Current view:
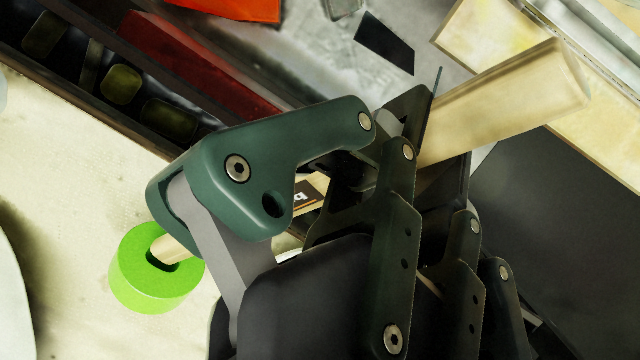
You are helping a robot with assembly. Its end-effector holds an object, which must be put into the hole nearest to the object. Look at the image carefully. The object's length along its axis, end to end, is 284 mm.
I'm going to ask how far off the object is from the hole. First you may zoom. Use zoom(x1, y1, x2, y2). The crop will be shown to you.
zoom(110, 200, 210, 300)
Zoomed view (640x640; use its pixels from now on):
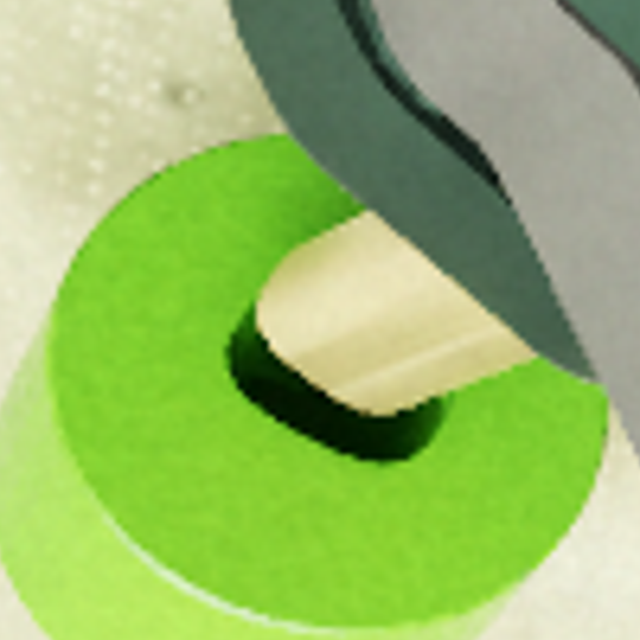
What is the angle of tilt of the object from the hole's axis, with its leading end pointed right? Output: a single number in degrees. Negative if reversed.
-15
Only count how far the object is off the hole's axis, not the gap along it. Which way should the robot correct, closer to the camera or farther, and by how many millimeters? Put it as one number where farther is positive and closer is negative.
-2 mm
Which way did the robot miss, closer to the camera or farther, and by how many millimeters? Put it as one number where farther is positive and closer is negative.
+2 mm
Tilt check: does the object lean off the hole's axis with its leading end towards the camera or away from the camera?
Away
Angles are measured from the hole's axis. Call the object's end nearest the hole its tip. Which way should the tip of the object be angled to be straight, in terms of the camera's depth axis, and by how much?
Toward the camera, 10°
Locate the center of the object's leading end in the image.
x=350, y=328
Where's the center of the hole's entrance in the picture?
x=344, y=369
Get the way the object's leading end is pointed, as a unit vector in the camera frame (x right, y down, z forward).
[-0.67, 0.30, 0.68]
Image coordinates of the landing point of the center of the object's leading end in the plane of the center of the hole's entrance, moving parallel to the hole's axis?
x=336, y=350
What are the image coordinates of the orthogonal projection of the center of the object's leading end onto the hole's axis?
x=358, y=347
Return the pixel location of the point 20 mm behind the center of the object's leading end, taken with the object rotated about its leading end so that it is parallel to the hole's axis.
x=406, y=243
